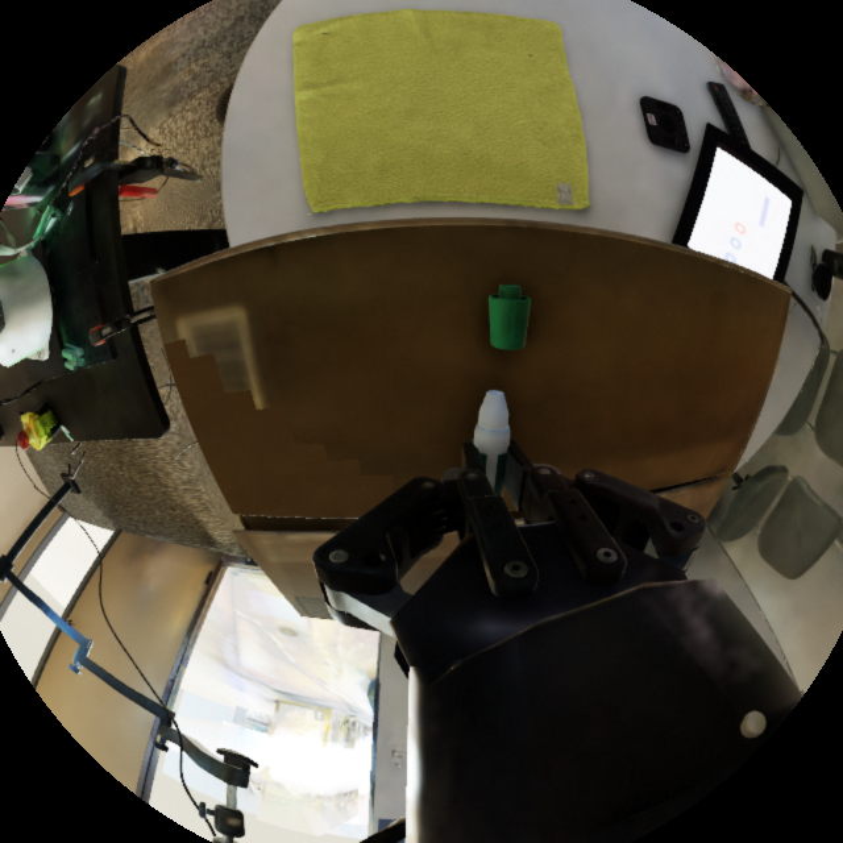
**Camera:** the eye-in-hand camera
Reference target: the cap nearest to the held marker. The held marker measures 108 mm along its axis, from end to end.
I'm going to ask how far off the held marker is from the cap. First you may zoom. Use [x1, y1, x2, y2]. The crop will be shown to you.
[390, 290, 590, 490]
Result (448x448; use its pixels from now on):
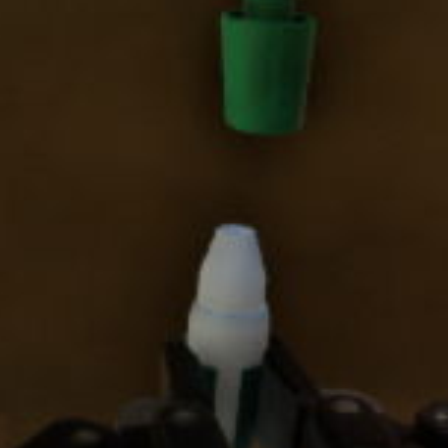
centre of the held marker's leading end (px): [235, 230]
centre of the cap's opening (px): [263, 123]
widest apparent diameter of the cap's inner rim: 69 px
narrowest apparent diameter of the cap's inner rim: 19 px
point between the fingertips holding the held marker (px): [218, 374]
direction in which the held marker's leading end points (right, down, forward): [0.00, -0.93, -0.36]
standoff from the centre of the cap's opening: 21.1 mm
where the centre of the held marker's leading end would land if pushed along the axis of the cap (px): [241, 134]

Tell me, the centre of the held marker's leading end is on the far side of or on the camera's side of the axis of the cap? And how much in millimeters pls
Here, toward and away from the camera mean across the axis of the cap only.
Can't tell exactly from this view: somewhere between 12.0 mm to the camera's side and 2.0 mm to the camera's side. I'd look again from closer, or from another side.

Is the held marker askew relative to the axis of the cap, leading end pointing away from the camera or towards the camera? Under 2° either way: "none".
away
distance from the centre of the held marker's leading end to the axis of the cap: 10.3 mm
